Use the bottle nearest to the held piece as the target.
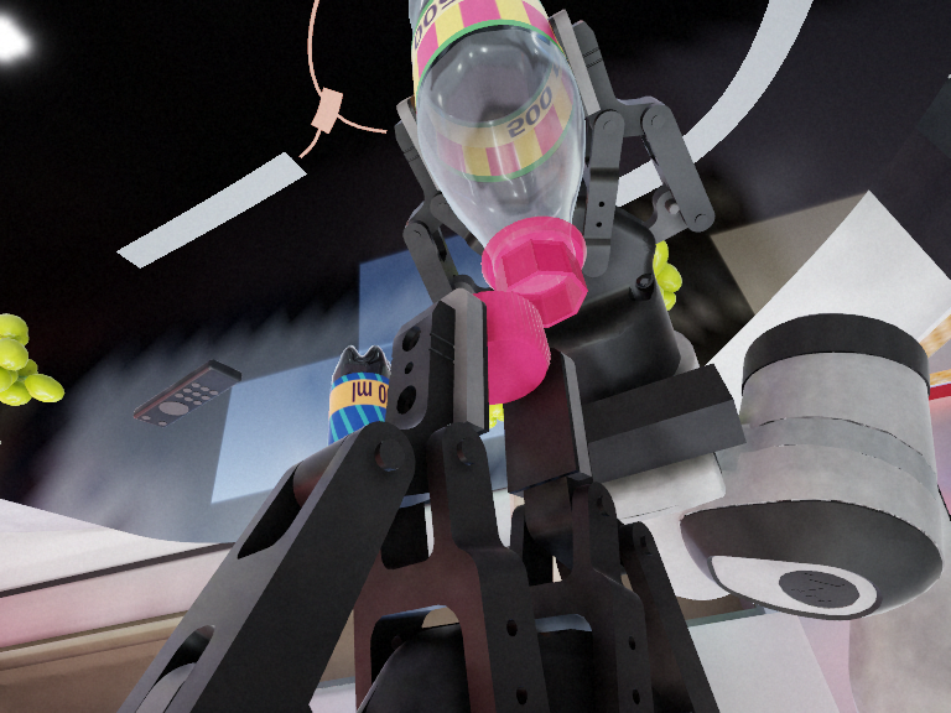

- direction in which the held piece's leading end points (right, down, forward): [-0.11, -0.76, 0.64]

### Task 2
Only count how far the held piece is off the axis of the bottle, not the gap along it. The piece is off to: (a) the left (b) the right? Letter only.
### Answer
a

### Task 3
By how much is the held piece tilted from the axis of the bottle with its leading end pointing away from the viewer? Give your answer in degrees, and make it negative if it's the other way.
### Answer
4.2

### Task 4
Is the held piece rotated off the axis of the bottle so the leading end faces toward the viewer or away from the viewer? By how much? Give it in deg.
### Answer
4.2° away

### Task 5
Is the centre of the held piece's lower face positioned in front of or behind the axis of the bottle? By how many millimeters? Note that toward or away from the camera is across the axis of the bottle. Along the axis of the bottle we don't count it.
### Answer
0.6 mm behind
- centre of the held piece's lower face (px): (487, 330)
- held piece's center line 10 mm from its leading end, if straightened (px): (492, 359)
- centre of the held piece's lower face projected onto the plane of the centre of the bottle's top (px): (485, 315)
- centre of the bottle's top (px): (544, 301)
